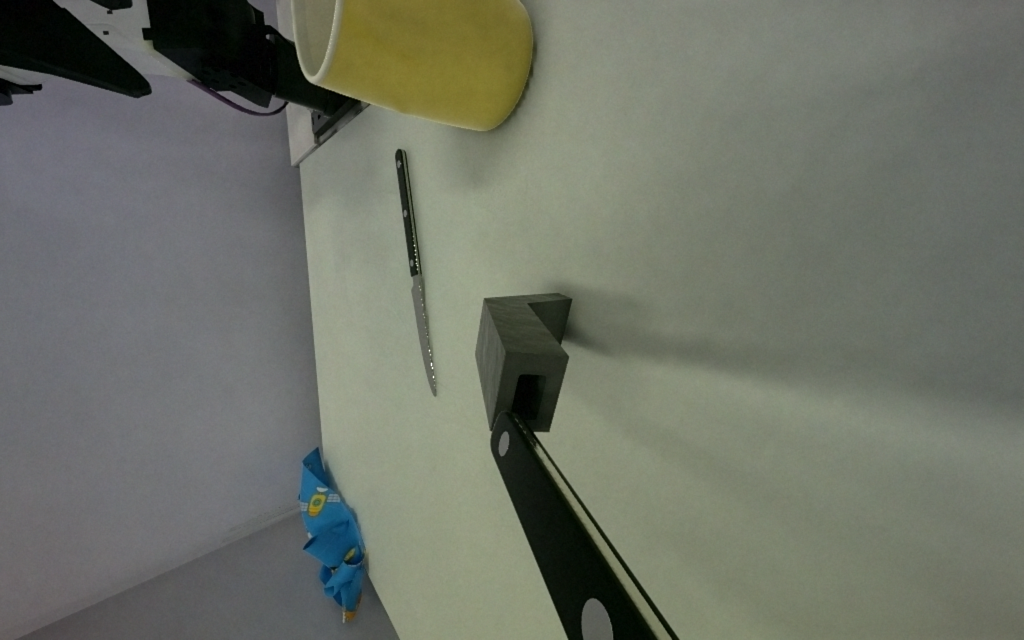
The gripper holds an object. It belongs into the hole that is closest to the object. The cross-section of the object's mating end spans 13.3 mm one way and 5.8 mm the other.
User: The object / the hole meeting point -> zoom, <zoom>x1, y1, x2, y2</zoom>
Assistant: <zoom>360, 320, 660, 620</zoom>
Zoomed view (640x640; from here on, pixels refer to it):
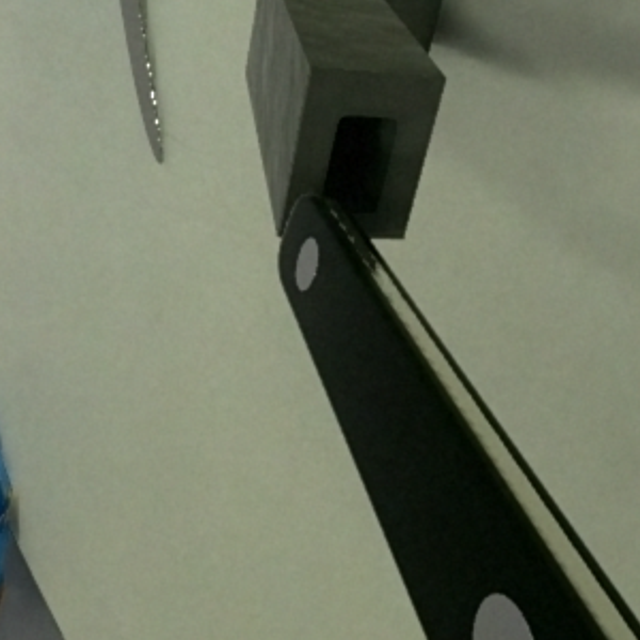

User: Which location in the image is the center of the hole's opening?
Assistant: (358, 166)

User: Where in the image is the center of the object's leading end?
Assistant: (302, 222)

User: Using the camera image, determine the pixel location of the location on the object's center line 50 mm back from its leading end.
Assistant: (472, 537)

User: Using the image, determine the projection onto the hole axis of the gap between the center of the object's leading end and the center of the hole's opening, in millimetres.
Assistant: 3 mm

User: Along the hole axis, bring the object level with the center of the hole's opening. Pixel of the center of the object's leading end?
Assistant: (299, 210)

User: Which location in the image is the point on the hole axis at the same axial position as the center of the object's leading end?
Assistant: (363, 176)

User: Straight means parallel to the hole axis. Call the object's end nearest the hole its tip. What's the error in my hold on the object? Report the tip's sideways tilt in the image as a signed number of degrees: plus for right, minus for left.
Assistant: -8.3°

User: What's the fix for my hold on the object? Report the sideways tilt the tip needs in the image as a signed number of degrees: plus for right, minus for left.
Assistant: 8.3°

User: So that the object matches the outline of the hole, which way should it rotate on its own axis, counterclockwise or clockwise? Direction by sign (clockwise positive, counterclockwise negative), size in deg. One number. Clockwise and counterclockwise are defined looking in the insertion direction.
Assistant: -13.9

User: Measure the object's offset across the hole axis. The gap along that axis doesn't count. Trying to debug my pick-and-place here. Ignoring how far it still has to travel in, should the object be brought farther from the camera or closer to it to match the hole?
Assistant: Closer

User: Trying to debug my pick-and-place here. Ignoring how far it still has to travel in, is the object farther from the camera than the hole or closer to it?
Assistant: Farther

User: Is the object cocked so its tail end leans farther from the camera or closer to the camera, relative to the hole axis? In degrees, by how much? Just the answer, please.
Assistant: Closer, 9.1°

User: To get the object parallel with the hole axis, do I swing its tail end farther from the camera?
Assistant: Yes
